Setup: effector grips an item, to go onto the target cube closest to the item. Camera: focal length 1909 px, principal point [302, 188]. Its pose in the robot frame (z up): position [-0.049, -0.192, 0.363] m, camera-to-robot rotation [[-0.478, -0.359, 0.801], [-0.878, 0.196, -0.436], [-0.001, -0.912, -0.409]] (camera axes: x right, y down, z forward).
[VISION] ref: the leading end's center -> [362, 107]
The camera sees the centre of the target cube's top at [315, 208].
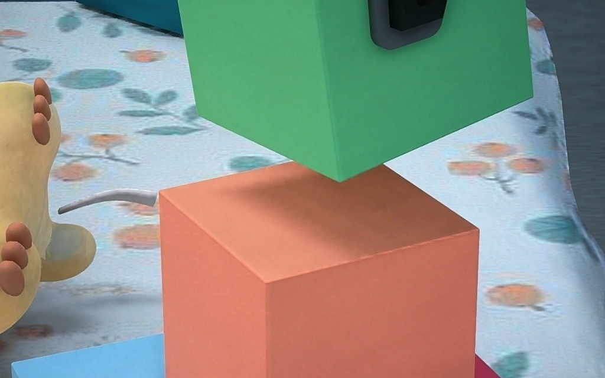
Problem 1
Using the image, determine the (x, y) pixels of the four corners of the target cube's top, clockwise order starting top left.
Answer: [156, 188], [358, 144], [482, 228], [264, 282]
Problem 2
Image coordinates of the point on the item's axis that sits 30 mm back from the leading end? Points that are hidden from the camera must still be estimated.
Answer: [350, 10]
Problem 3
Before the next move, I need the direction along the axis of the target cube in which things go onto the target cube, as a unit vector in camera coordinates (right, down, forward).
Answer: [0.00, 0.91, 0.41]
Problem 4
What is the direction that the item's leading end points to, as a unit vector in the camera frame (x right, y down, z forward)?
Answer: [0.13, 0.89, 0.43]
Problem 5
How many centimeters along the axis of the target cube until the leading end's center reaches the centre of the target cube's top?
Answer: 3.00 cm
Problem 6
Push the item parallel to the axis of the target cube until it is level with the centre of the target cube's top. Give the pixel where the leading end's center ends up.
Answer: [361, 201]
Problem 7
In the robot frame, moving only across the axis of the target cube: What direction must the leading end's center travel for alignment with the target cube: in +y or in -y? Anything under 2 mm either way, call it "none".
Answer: +y
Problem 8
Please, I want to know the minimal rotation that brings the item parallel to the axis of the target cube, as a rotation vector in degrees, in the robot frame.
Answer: [7, -2, 0]
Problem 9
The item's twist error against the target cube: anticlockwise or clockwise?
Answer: The twist error is anticlockwise.
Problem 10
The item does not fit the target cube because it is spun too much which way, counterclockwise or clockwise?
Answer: counterclockwise
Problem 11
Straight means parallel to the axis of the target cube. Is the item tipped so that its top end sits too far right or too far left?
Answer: left
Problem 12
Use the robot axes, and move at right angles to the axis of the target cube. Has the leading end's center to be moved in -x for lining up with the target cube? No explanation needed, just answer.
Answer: No
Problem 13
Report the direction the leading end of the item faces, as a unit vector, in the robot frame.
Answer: [-0.04, -0.13, -0.99]
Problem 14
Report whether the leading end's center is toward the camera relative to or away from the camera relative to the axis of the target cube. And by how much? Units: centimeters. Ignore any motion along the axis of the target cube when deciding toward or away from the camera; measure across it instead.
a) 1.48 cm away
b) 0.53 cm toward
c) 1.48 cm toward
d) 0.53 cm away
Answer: d
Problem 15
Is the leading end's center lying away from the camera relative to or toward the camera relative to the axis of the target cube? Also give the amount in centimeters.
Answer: Away, 0.53 cm
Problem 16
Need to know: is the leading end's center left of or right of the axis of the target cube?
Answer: Right
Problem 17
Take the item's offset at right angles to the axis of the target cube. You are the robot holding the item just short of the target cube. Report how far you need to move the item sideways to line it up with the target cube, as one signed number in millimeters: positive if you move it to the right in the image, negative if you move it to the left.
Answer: -13.5 mm
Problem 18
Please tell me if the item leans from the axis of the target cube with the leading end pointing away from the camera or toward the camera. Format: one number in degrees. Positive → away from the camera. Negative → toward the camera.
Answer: 2
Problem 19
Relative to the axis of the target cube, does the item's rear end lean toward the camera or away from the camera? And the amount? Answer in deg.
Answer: Toward, 2°
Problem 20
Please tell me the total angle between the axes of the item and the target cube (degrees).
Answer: 8°
